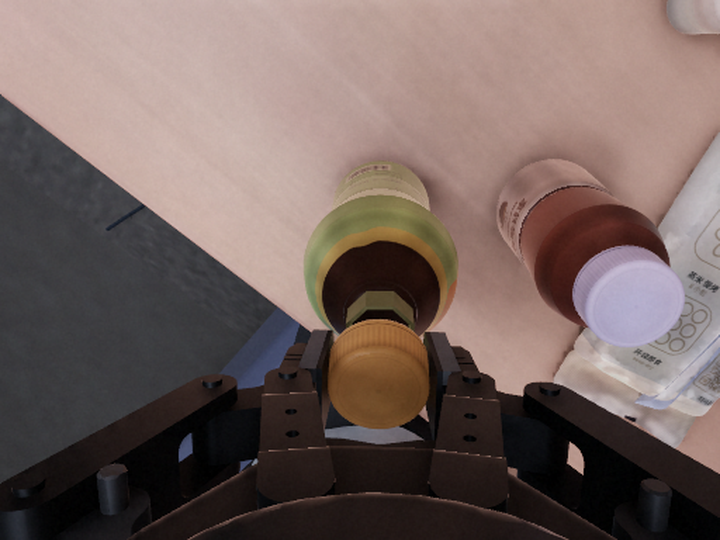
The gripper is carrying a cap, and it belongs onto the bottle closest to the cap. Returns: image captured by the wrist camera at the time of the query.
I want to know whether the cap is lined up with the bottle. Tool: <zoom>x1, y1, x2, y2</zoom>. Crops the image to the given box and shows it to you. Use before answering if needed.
<zoom>270, 230, 470, 430</zoom>
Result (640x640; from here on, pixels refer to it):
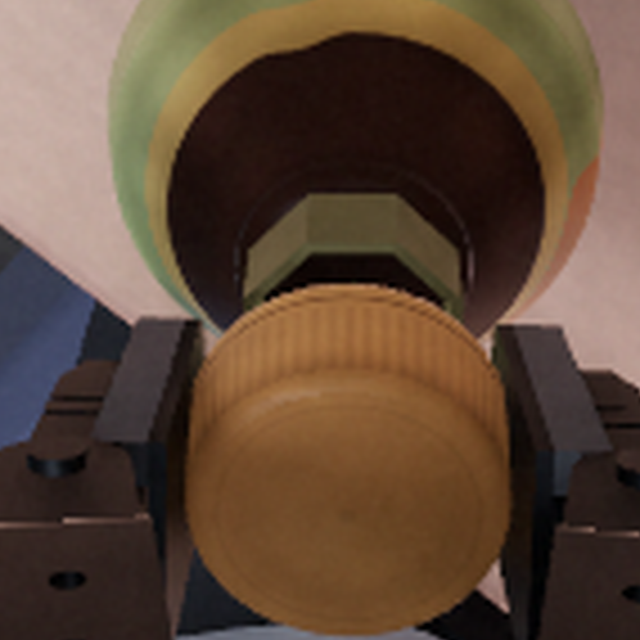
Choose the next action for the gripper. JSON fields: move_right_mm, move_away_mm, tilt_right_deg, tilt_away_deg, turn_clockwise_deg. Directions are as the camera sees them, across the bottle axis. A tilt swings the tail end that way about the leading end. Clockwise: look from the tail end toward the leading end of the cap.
{"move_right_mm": 0.4, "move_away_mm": 3.1, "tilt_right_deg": 0, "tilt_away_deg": -3, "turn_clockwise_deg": 0}
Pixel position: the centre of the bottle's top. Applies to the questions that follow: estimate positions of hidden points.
(352,341)
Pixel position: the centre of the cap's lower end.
(348,414)
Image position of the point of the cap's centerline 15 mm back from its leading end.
(347,507)
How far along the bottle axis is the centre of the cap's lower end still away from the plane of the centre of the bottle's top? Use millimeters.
20.8 mm
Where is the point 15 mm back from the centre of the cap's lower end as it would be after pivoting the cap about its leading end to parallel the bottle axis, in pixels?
(346,500)
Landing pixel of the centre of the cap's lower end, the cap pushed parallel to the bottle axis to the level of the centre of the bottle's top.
(349,316)
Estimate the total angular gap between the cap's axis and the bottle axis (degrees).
3 deg
